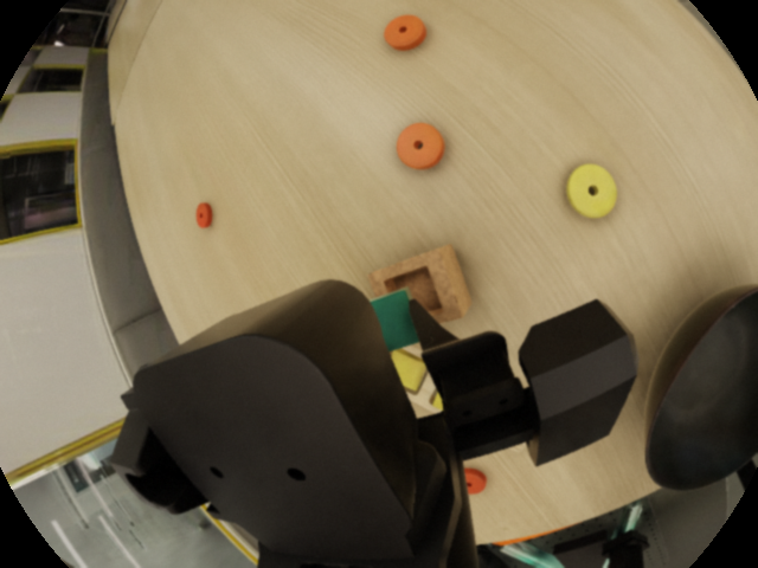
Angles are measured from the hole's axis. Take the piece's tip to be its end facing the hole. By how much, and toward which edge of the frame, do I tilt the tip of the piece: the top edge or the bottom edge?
9° toward the top edge
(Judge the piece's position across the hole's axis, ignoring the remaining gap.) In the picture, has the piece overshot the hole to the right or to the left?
It has overshot to the left.
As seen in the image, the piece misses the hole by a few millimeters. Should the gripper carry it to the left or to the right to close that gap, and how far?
To the right, 6.4 mm
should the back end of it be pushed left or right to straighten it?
left
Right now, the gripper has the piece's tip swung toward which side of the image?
Left
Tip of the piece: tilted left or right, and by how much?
Left by 17°
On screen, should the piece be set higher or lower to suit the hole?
higher
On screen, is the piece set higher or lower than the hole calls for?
lower
